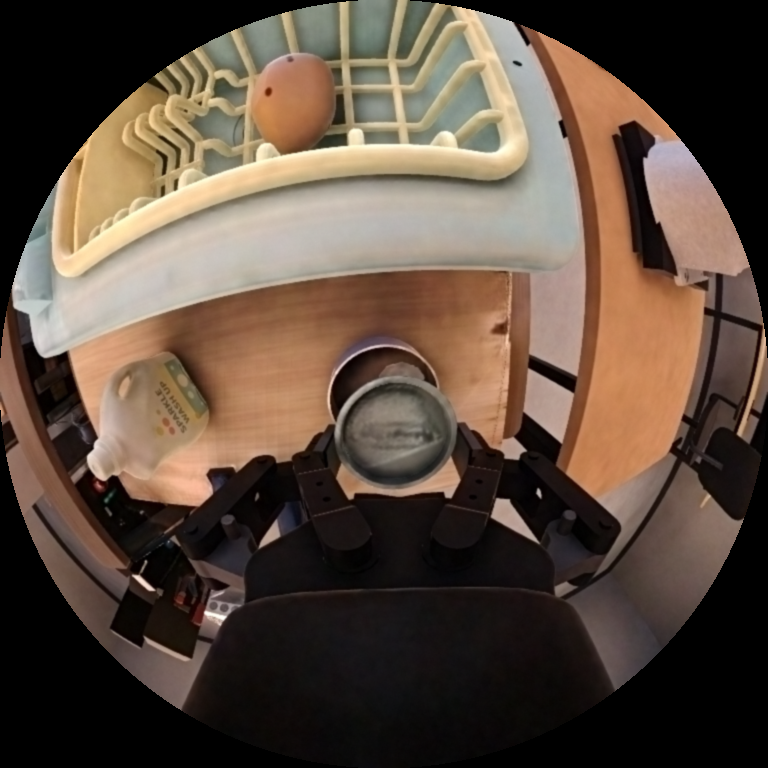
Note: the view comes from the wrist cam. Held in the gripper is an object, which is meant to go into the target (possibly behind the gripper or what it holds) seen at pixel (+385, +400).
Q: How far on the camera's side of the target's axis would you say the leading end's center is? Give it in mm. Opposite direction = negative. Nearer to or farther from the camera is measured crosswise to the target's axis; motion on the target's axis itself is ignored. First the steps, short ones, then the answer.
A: Leading end at (395, 432), target at (385, 400)
Gap along the axis ≈ 6.3 mm
Pushed straight in, it lands at (394, 426)
Its miss has a component of 27.1 px further from the camera
Scale that way ≈ 1.59 px/mm
Offset = 27.1 / 1.59 = 17.0 mm
Answer: -17.0

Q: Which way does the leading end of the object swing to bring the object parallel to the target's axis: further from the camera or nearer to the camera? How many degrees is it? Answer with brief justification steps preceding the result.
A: Leading end at (395, 432)
10 mm back along its center line: (398, 439)
If it were straight, that would be at (398, 441)
The difference has a component of 2.2 px nearer to the camera
At about 1.6 px/mm, that's 2.2 / 1.6 = 1.4 mm
Its rear end leans asin(1.4 / 10) = 8° that way, so its leading end points further from the camera
Answer: 8° nearer

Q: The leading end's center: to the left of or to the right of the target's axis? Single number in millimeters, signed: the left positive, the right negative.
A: -0.8
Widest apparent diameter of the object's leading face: 102 px
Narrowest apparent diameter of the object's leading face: 93 px
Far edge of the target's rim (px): (398, 444)
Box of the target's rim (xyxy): [330, 347, 437, 446]
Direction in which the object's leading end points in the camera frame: [-0.08, -0.22, 0.97]
